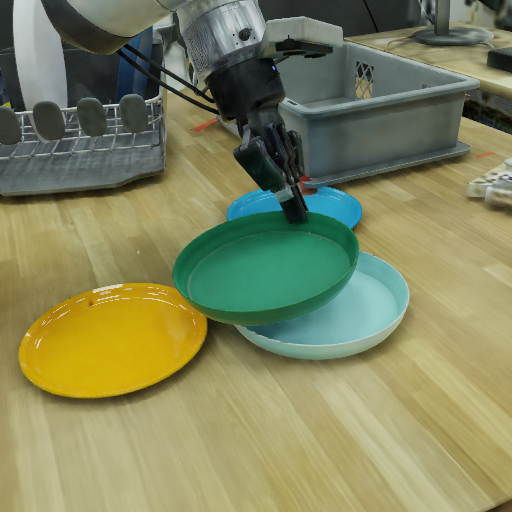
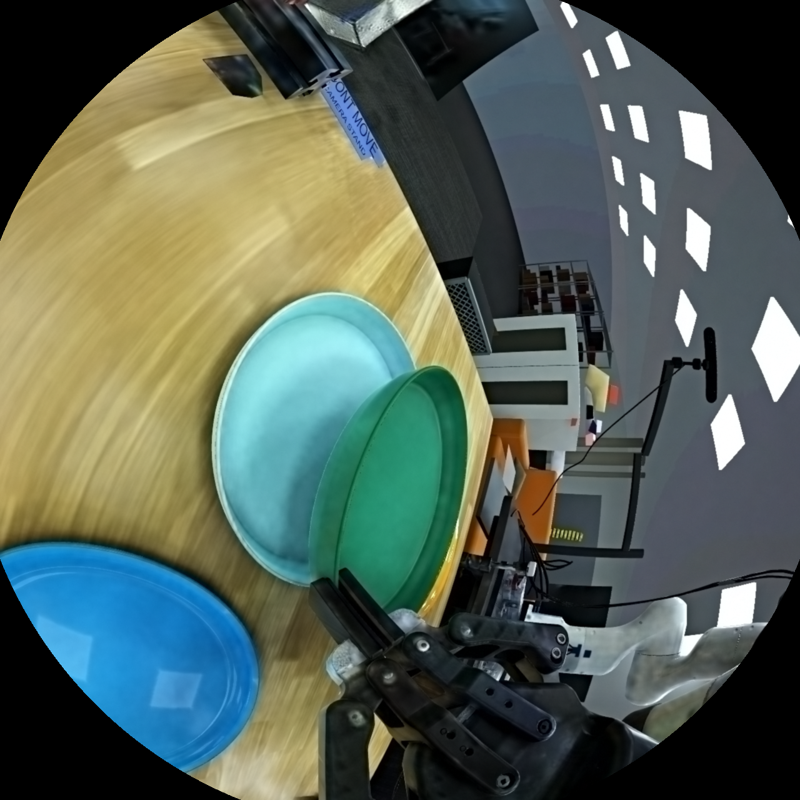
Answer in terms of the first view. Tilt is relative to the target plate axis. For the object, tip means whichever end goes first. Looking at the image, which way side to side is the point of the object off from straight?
Right
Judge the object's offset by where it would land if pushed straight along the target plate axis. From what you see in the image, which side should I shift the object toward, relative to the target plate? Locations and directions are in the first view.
The right
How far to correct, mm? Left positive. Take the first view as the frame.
-46.2 mm
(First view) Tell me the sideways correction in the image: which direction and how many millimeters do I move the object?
Right, 46.2 mm
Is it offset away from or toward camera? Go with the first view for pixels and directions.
Away
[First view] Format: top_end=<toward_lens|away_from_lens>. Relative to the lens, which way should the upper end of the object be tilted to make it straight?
top_end=away_from_lens
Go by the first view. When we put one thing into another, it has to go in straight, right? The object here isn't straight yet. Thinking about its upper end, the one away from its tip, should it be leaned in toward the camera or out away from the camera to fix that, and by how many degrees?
Out away from the camera, 1.6 degrees.
